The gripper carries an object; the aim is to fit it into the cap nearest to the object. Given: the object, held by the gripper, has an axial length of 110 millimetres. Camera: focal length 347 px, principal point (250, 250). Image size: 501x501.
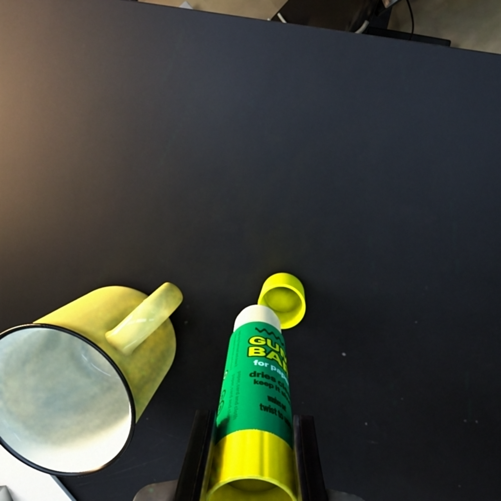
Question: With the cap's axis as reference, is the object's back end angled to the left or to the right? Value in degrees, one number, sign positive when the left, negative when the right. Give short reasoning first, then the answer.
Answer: Leading end at (257, 322)
50 mm back along its center line: (255, 378)
If it were straight, that would be at (245, 367)
The difference has a component of 12.0 px to the right
At about 2.17 px/mm, that's 12.0 / 2.17 = 5.5 mm
Its back end leans asin(5.5 / 50) = 6° that way, so its leading end points to the left
=> -6

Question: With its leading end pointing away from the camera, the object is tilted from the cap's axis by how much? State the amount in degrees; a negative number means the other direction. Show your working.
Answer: If it were straight, the object would be seen about 25° from end-on
It's seen about 30° from end-on
Its back end leans 30 - 25 = 5° further from the camera, so its leading end points nearer to the camera
=> -5

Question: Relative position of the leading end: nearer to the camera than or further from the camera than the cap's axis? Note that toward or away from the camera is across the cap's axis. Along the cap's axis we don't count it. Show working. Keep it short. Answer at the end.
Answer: Leading end at (257, 322), cap at (281, 306)
Gap along the axis ≈ 18.4 mm
Pushed straight in, it lands at (260, 311)
Its miss has a component of 8.5 px further from the camera
Scale that way ≈ 1.45 px/mm
Offset = 8.5 / 1.45 = 5.9 mm
=> further

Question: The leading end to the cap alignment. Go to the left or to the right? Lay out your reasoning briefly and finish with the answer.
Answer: Leading end at (257, 322), cap at (281, 306)
Gap along the axis ≈ 18.4 mm
Pushed straight in, it lands at (260, 311)
Its miss has a component of 19.1 px to the left
Scale that way ≈ 1.55 px/mm
Offset = 19.1 / 1.55 = 12.3 mm
=> right
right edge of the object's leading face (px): (278, 326)
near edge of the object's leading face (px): (261, 304)
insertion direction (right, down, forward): [0.13, -0.21, 0.97]
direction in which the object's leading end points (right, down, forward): [0.04, -0.32, 0.95]
